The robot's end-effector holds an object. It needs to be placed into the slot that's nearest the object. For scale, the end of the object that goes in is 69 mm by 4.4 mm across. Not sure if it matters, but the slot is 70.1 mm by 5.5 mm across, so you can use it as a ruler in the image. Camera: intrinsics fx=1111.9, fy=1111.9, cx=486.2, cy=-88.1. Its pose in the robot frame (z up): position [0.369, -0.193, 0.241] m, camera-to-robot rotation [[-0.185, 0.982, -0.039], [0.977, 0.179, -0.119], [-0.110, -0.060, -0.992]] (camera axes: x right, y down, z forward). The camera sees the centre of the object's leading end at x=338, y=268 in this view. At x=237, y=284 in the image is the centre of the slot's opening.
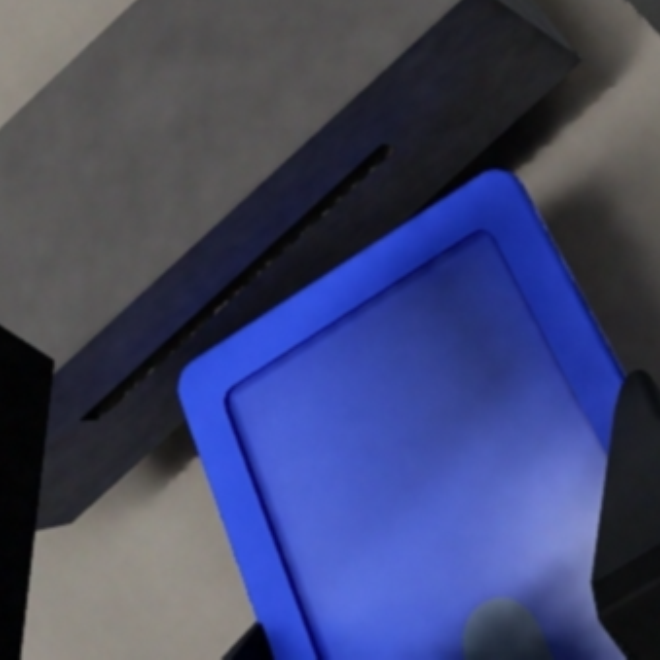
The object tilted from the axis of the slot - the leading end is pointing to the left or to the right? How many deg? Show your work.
Leading end at x=338, y=268
50 mm back along its center line: x=473, y=576
If it were straight, that would be at x=510, y=549
The difference has a component of 44.7 px to the left
At about 7.17 px/mm, that's 44.7 / 7.17 = 6.2 mm
Its rear end leans asin(6.2 / 50) = 7° that way, so its leading end points to the right
=> 7° right
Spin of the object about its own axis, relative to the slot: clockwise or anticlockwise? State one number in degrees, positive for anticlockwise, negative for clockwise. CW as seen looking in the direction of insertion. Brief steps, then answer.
Across its leading end, its midline runs from x=182, y=369 to x=501, y=163
Matched to the slot, that would run from x=185, y=369 to x=500, y=162
So it's rolled about 1° clockwise
=> -1
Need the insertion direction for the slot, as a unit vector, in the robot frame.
[-0.56, -0.73, -0.39]
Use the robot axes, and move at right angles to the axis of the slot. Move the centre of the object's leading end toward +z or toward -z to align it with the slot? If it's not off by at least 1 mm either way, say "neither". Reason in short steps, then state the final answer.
Move to the right ≈ -15.2 mm, along [-0.63, 0.68, -0.36]
Move further from the camera ≈ 0.0 mm, along [0.53, 0.04, -0.85]
z: -15.2 × -0.36 + 0.0 × -0.85 = 5.5 mm
=> +z
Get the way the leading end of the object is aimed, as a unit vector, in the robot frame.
[-0.69, -0.64, -0.35]
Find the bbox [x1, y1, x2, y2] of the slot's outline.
[77, 142, 398, 421]
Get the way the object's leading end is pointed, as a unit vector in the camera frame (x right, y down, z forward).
[-0.46, -0.77, 0.45]
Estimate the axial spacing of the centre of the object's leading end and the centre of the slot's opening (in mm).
7.4
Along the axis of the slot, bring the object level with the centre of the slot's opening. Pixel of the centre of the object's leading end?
x=317, y=233
